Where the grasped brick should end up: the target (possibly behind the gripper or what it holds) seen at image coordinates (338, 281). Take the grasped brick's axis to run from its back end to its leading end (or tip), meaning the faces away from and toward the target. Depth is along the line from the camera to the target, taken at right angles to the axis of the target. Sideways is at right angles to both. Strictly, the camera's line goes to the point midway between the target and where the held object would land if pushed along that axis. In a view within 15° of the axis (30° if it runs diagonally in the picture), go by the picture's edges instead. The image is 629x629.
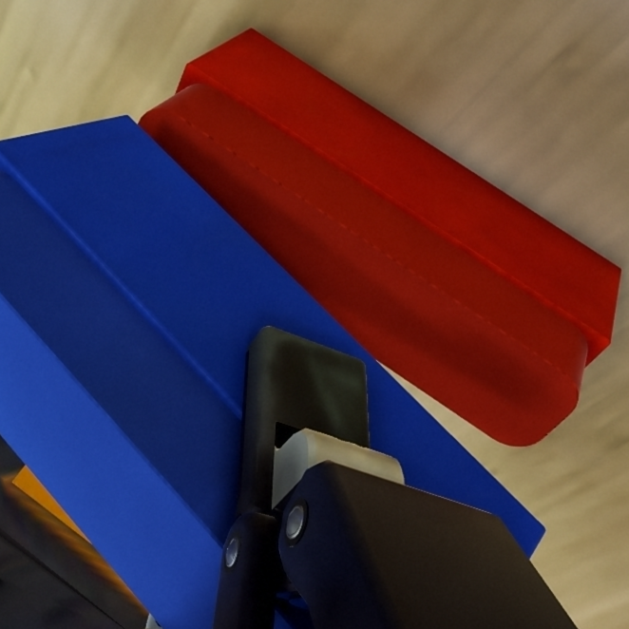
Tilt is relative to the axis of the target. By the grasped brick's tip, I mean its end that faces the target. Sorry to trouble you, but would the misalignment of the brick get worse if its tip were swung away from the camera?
Yes
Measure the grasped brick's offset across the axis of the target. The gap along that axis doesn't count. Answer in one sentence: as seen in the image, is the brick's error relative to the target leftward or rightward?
Its error is leftward.
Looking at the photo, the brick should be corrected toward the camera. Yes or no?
Yes
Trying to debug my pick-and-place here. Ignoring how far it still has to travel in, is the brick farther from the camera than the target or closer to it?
Farther
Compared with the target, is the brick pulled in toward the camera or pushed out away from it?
Pushed out
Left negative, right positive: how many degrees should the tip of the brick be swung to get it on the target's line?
-14°
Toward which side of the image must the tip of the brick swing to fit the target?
Left
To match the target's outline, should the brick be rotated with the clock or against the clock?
against
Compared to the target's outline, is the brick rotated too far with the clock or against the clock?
with
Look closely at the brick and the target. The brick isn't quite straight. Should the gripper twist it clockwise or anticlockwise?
anticlockwise
